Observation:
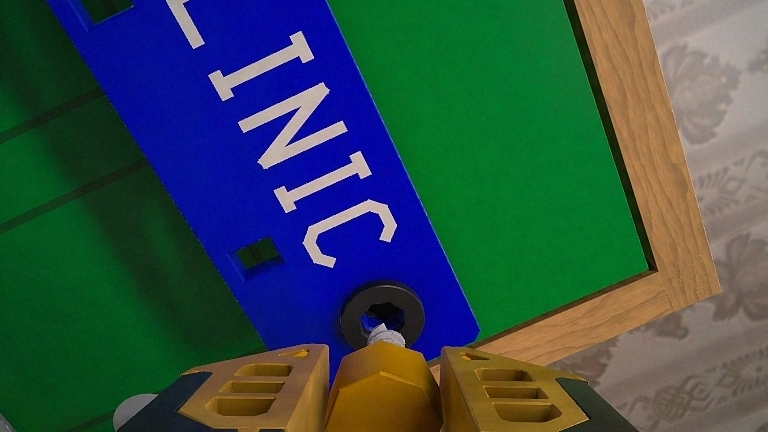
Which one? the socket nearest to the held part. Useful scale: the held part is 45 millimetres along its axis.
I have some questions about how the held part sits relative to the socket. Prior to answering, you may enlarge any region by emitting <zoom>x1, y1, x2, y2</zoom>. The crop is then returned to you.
<zoom>300, 242, 490, 432</zoom>
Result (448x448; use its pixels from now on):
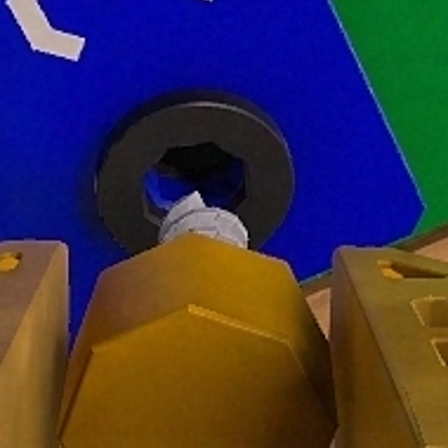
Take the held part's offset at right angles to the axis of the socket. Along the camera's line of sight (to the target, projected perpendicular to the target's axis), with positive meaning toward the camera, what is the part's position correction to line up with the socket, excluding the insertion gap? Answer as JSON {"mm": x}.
{"mm": -1}
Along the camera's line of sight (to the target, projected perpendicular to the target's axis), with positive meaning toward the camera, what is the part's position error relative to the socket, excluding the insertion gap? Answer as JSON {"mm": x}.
{"mm": 1}
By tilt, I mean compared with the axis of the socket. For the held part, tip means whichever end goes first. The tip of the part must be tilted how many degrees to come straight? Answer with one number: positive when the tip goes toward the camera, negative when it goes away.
+11°
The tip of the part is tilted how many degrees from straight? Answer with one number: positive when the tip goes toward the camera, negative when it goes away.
-11°
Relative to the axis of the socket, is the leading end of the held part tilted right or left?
right
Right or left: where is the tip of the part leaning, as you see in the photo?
right
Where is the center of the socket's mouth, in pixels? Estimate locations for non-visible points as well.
(196, 190)
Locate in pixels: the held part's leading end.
(202, 230)
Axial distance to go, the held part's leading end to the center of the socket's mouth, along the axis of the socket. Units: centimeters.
1.0 cm
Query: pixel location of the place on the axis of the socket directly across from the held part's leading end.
(205, 236)
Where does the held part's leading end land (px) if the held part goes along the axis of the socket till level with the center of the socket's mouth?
(194, 184)
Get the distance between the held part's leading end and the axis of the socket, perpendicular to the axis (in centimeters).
0.1 cm
